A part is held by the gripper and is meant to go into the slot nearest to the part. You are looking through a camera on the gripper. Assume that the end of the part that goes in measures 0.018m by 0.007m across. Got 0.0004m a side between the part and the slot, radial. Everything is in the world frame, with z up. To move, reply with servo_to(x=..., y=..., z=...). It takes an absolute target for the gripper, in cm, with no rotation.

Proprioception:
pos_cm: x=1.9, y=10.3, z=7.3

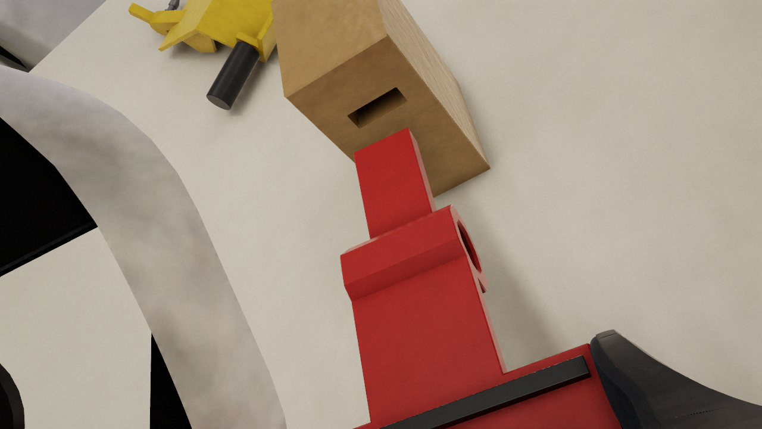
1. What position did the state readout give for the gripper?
x=1.9, y=10.3, z=7.3

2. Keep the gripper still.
servo_to(x=1.9, y=10.3, z=7.3)
